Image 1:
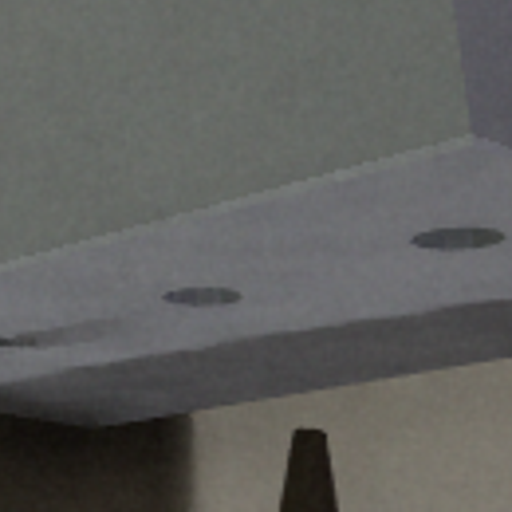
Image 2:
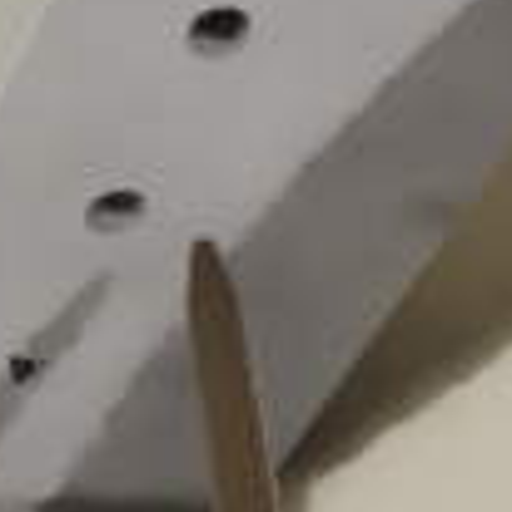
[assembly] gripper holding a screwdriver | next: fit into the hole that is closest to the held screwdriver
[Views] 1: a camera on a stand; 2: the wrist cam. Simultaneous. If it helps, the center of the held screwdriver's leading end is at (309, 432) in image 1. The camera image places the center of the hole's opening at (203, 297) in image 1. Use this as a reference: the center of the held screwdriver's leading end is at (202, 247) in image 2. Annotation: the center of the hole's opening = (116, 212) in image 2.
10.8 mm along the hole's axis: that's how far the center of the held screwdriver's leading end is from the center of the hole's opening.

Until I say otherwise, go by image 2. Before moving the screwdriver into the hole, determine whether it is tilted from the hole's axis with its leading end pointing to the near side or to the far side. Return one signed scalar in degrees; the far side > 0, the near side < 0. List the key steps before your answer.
If it were straight, the screwdriver would be seen about 48° from end-on
It's seen about 42° from end-on
Its rear end leans 48 - 42 = 6° to the near side, so its leading end points to the far side
Final answer: 6
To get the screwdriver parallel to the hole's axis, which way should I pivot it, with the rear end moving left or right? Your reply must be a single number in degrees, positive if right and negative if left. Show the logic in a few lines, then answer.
Leading end at (202, 247)
20 mm back along its center line: (228, 394)
If it were straight, that would be at (260, 402)
The difference has a component of 27.5 px left
At about 11.2 px/mm, that's 27.5 / 11.2 = 2.5 mm
Its rear end leans asin(2.5 / 20) = 7° that way, so its leading end points right
Final answer: 7
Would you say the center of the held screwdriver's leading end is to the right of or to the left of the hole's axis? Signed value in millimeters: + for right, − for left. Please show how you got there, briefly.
Leading end at (202, 247), hole at (116, 212)
Gap along the axis ≈ 10.8 mm
Pushed straight in, it lands at (174, 171)
Its miss has a component of 68.8 px right
Scale that way ≈ 10.02 px/mm
Offset = 68.8 / 10.02 = 6.9 mm
Final answer: 6.9
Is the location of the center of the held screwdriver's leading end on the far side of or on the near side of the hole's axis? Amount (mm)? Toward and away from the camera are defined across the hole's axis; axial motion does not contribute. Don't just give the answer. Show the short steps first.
Image 2: leading end at (202, 247), hole at (116, 212)
Image 1: leading end at (309, 432), hole at (203, 297)
Let g be the gap along the axis, d the offset away from image 2's camera, and s the offset to the right in image 2
s ≈ 6.9 mm
In image 2 it looks 5.7 mm out along the axis: 0.72 g + 0.69 d - 0.02 s = 5.7
In image 1 it looks 10.2 mm out along the axis: 0.97 g + 0.22 d + 0.04 s = 10.2
Solving: g = 10.9 mm, d = -2.9 mm
Final answer: 2.9 mm to the near side
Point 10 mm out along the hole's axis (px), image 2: (139, 283)
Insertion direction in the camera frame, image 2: [-0.29, -0.74, 0.61]
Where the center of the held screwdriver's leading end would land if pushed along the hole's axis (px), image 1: (296, 289)
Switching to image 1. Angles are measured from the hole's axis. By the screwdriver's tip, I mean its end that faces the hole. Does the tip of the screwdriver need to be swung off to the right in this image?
No.
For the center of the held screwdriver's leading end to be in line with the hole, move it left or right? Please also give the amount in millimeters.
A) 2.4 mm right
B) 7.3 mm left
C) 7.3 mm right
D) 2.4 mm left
B
